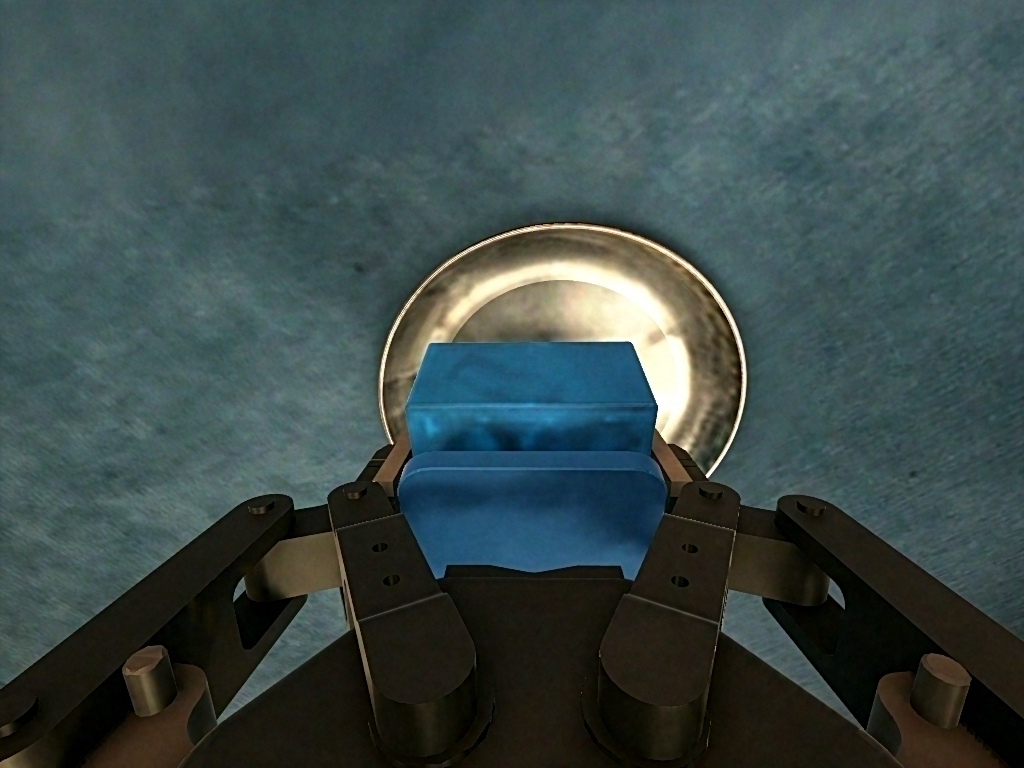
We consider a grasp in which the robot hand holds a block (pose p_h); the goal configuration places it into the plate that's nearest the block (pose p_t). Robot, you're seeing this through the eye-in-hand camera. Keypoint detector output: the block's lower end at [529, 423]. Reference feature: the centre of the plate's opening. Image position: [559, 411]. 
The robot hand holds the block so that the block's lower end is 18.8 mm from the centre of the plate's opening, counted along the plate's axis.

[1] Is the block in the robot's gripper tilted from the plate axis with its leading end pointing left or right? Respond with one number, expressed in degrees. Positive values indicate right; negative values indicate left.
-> 0
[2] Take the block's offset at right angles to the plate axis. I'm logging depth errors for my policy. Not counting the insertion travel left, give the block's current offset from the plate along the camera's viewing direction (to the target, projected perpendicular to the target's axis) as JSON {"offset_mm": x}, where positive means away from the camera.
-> {"offset_mm": -7.1}
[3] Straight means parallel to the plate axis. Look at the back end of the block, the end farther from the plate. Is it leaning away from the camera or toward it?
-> Away
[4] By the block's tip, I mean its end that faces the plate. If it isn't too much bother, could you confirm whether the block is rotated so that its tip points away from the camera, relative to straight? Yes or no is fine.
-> No
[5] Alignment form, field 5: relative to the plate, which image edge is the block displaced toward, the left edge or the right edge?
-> Left edge
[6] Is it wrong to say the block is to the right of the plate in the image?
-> Yes
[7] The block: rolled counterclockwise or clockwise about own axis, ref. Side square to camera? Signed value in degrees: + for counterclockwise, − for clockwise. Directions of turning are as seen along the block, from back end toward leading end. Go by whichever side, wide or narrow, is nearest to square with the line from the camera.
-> 0
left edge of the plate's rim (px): [385, 419]
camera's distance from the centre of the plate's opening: 18.4 cm
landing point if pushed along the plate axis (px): [529, 396]
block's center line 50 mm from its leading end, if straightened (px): [529, 531]
